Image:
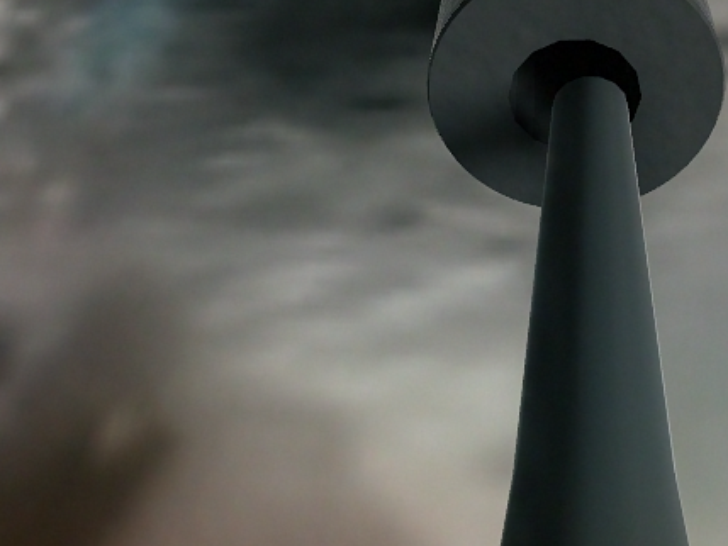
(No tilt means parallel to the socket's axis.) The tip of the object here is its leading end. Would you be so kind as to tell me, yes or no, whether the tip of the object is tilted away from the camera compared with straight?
No
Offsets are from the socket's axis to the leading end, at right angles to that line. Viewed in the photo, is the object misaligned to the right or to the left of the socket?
Right
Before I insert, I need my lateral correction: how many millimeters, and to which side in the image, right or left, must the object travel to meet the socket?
1.5 mm, left
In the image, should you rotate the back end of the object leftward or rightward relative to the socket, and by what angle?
Rightward, 2°
